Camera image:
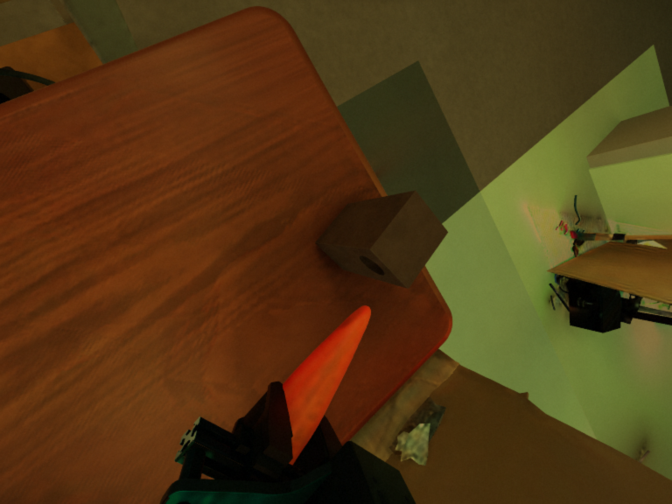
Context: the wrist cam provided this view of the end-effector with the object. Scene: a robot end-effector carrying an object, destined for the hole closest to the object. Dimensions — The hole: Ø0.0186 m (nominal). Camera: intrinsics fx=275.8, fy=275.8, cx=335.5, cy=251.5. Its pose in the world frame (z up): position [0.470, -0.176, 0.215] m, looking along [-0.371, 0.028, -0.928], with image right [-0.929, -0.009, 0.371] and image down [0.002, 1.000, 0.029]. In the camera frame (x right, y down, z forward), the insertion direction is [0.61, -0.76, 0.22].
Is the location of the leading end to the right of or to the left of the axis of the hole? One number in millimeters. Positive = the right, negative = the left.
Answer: 13
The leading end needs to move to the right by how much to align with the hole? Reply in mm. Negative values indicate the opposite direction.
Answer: -13
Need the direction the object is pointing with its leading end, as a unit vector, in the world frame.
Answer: [-0.65, -0.76, -0.02]
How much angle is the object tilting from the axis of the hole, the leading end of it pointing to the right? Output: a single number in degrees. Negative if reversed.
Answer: -0.4
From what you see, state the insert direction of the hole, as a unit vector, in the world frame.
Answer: [-0.65, -0.76, 0.00]
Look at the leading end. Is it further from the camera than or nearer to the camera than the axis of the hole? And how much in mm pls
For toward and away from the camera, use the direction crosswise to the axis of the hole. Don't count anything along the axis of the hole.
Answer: Can't tell exactly from this view: probably between 7 mm nearer and 3 mm further. I'd look again from closer, or from another side.
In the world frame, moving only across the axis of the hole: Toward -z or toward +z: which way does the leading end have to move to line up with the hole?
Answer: -z
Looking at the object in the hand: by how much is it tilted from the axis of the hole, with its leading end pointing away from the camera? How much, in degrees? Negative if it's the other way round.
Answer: 0.8
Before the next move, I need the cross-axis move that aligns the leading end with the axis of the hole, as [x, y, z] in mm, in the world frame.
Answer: [8.4, -7.2, -6.7]
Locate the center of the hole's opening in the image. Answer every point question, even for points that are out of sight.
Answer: (371, 265)
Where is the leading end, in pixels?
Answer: (368, 306)
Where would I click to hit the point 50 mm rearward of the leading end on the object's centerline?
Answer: (314, 381)
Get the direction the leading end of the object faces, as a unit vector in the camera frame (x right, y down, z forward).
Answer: [0.61, -0.76, 0.24]
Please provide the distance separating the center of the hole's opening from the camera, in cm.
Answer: 16.9 cm
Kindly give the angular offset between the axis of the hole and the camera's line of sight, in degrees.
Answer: 74.8 degrees
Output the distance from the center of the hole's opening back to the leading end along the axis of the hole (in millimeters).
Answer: 21 mm
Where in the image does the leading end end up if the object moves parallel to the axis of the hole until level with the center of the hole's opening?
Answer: (389, 278)
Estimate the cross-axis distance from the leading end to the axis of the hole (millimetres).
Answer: 13 mm
